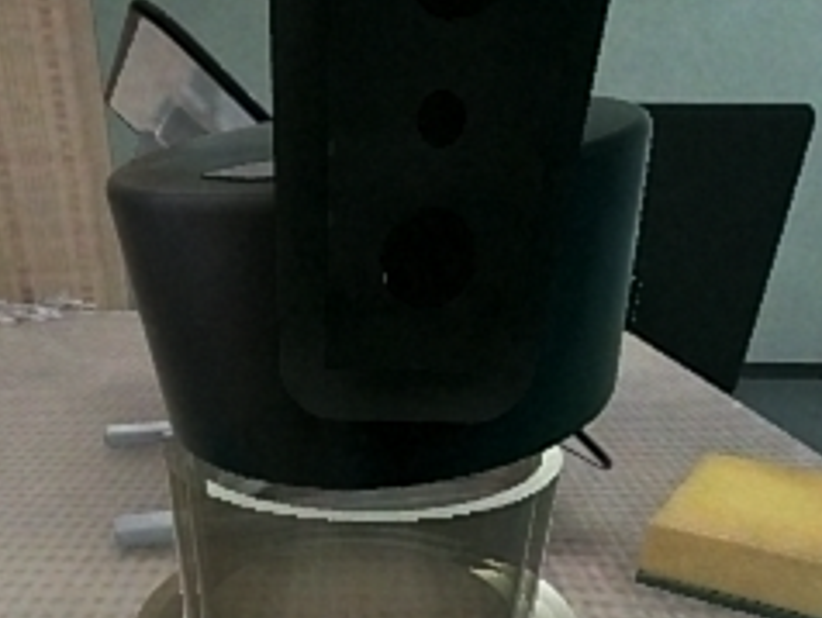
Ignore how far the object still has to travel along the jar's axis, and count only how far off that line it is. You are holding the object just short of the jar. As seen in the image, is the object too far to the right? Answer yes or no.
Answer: Yes
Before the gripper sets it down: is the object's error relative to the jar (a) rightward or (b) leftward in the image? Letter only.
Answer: a
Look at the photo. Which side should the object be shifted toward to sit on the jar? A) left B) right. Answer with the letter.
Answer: A
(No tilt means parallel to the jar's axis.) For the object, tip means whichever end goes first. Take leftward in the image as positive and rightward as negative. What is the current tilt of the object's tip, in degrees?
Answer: -6°
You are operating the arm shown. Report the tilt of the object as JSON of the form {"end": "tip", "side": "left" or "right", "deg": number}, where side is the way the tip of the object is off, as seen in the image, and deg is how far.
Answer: {"end": "tip", "side": "right", "deg": 6}
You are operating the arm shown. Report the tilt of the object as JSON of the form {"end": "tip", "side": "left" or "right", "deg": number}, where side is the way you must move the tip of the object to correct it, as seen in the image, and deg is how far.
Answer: {"end": "tip", "side": "left", "deg": 6}
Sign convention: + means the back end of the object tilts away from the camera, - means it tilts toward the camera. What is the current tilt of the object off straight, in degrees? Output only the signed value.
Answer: -9
